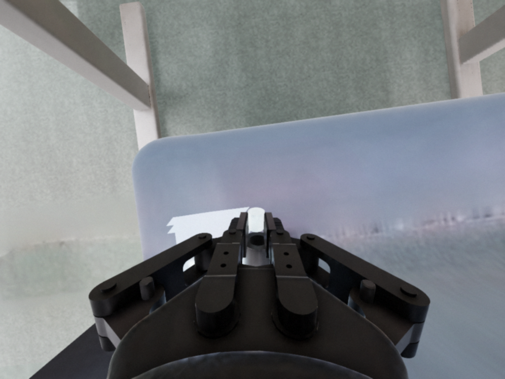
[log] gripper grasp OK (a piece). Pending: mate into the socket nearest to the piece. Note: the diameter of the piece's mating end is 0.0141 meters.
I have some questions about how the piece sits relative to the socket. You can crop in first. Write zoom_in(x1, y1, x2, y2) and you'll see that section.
zoom_in(210, 190, 310, 290)
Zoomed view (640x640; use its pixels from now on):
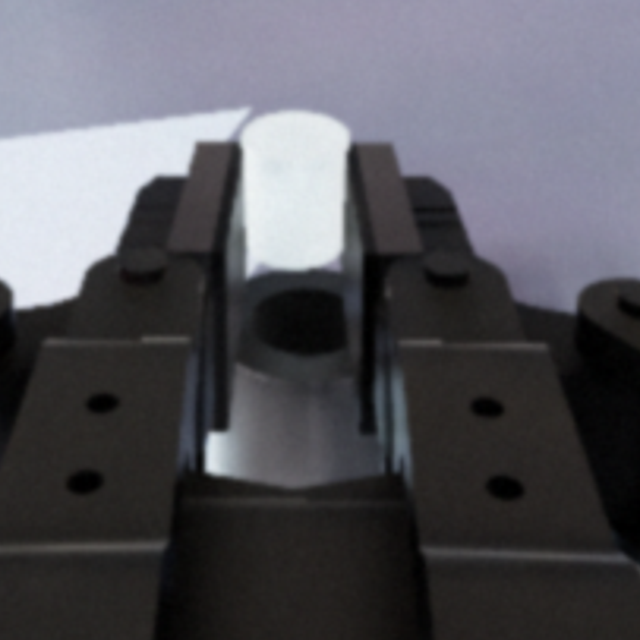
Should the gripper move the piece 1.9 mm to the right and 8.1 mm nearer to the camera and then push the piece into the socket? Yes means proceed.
Yes. It's already straight, so go ahead.
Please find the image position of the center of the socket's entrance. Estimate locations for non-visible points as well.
(307, 320)
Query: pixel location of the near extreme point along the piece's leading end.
(294, 273)
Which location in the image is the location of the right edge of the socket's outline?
(363, 321)
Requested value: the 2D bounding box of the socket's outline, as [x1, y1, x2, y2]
[250, 288, 363, 355]
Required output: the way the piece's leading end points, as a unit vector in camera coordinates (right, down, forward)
[0.00, 0.94, 0.33]
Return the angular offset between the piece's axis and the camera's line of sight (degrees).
58
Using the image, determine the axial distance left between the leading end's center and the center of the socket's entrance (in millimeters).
6.6
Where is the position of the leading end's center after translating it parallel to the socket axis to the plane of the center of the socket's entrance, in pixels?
(294, 286)
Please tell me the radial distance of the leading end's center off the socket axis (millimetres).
8.3
